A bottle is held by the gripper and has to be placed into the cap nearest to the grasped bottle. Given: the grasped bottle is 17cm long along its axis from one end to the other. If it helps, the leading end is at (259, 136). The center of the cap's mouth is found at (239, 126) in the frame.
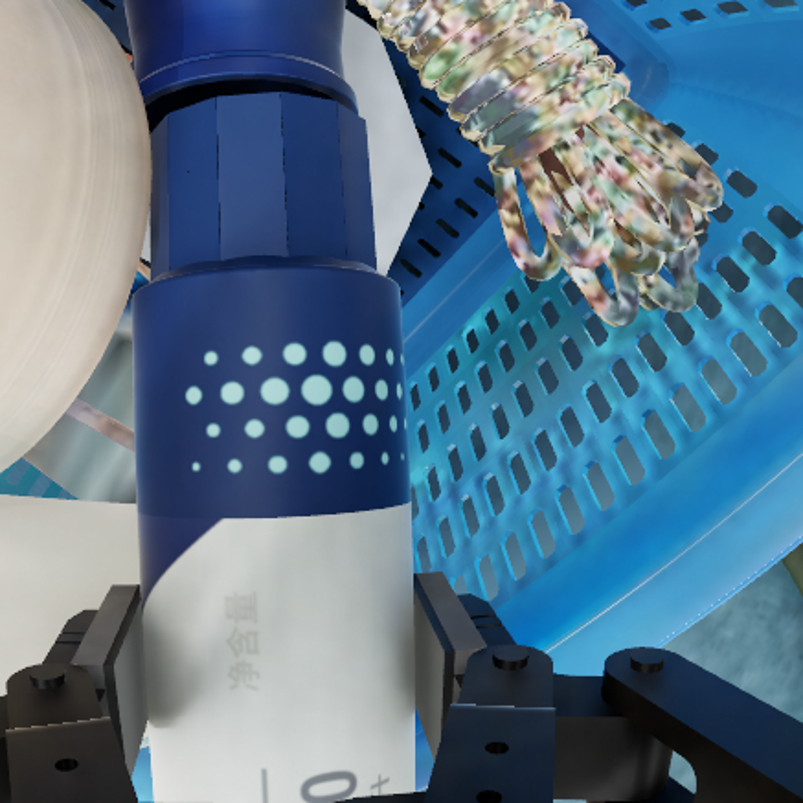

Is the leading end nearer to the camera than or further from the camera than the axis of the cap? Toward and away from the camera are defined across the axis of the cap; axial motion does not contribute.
Nearer

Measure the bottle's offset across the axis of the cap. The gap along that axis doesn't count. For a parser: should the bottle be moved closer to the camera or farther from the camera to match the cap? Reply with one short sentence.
It should be moved farther from the camera.

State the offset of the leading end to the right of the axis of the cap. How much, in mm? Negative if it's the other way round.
3.7

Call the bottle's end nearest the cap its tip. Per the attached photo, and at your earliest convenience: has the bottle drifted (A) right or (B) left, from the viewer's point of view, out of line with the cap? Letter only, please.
A

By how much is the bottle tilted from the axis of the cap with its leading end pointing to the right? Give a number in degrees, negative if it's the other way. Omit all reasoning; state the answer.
0

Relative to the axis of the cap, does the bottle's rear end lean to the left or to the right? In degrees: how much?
0 degrees

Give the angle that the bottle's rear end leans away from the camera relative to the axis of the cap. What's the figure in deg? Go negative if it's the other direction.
1

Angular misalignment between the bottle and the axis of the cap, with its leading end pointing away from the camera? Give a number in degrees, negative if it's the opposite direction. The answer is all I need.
-1
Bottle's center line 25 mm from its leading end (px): (264, 263)
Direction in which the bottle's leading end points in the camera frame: [-0.04, -0.99, 0.12]
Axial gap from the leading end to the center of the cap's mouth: 5.3 mm
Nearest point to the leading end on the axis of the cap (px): (240, 151)
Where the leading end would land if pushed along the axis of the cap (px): (257, 111)
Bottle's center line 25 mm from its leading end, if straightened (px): (265, 262)
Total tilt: 1 degree
